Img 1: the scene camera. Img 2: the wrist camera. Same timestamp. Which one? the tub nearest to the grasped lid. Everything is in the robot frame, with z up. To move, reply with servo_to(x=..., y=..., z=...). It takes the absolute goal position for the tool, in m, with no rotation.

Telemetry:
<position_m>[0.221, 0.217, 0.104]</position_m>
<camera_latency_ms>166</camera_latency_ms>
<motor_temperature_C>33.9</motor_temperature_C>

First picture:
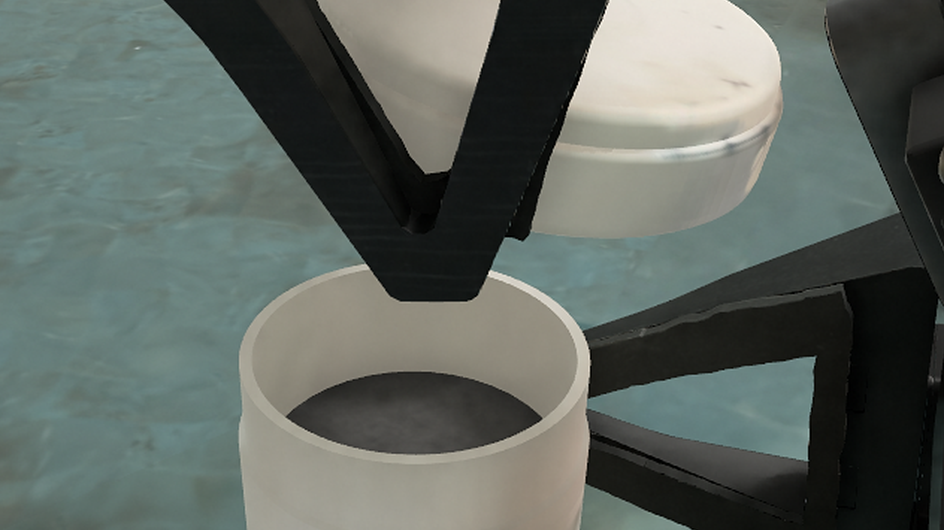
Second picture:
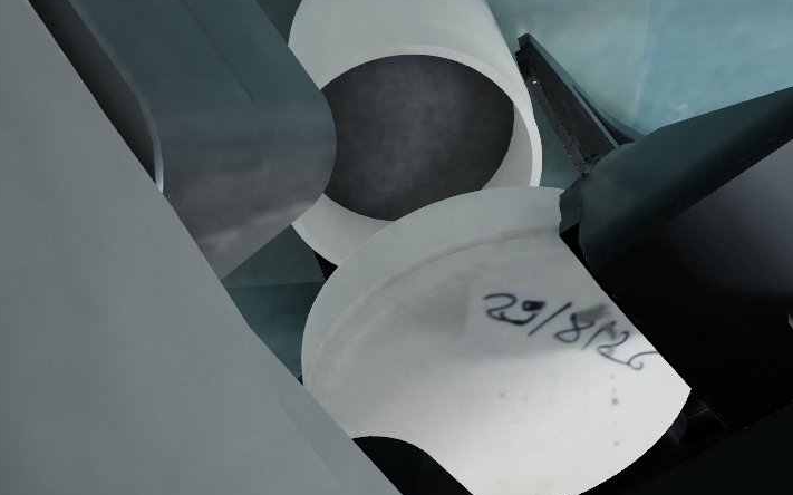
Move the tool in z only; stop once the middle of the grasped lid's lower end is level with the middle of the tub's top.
servo_to(x=0.221, y=0.217, z=0.064)
